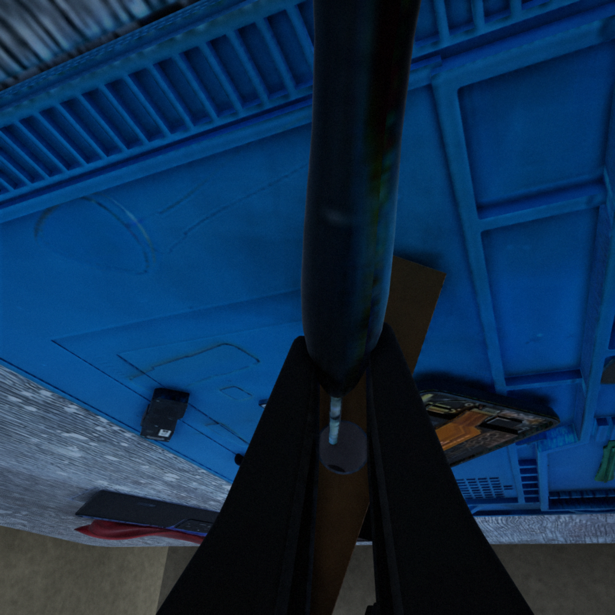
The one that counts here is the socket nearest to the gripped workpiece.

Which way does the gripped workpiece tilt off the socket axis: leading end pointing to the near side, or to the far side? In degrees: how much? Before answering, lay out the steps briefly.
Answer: If it were straight, the gripped workpiece would be seen about 19° from end-on
It's seen about 17° from end-on
Its tail end leans 19 - 17 = 2° to the near side, so its leading end points to the far side
Final answer: 2° to the far side

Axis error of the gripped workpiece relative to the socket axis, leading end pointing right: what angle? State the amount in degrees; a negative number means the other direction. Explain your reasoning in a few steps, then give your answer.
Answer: Leading end at [333, 443]
50 mm back along its center line: [340, 342]
If it were straight, that would be at [359, 337]
The difference has a component of 16.0 px left
At about 6.58 px/mm, that's 16.0 / 6.58 = 2.4 mm
Its tail end leans asin(2.4 / 50) = 3° that way, so its leading end points right
Final answer: +3
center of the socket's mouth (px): [342, 446]
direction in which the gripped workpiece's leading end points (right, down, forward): [0.02, 0.54, 0.84]
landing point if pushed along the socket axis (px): [332, 444]
